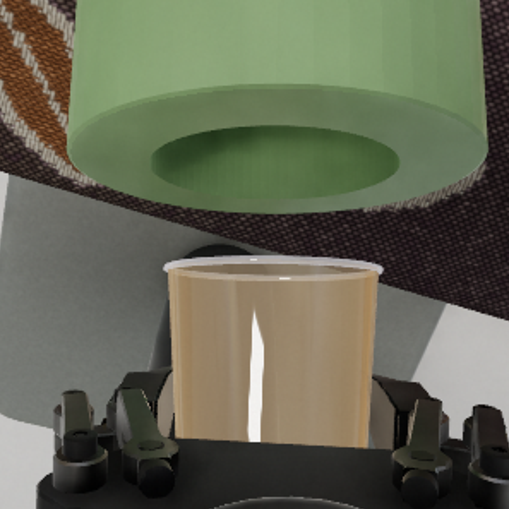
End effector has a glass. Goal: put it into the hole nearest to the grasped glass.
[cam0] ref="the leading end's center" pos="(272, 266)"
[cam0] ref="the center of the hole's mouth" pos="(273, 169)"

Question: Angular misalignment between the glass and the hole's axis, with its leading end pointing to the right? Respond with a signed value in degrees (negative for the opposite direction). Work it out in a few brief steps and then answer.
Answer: Leading end at (272, 266)
50 mm back along its center line: (270, 421)
If it were straight, that would be at (271, 422)
The difference has a component of 0.4 px to the left
At about 3.13 px/mm, that's 0.4 / 3.13 = 0.1 mm
Its back end leans asin(0.1 / 50) = 0° that way
=> 0

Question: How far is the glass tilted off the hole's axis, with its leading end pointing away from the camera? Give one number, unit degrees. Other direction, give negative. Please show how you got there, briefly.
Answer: If it were straight, the glass would be seen about 82° from end-on
It's seen about 85° from end-on
Its back end leans 85 - 82 = 3° further from the camera, so its leading end points nearer to the camera
=> -3

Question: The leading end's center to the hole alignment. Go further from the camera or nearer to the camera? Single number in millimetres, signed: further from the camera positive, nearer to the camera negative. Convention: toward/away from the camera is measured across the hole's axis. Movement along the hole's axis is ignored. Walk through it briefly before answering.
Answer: Leading end at (272, 266), hole at (273, 169)
Gap along the axis ≈ 26.4 mm
Pushed straight in, it lands at (272, 189)
Its miss has a component of 20.3 px further from the camera
Scale that way ≈ 0.85 px/mm
Offset = 20.3 / 0.85 = 23.9 mm
=> -23.9
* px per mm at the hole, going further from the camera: 1.0
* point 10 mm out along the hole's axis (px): (272, 201)
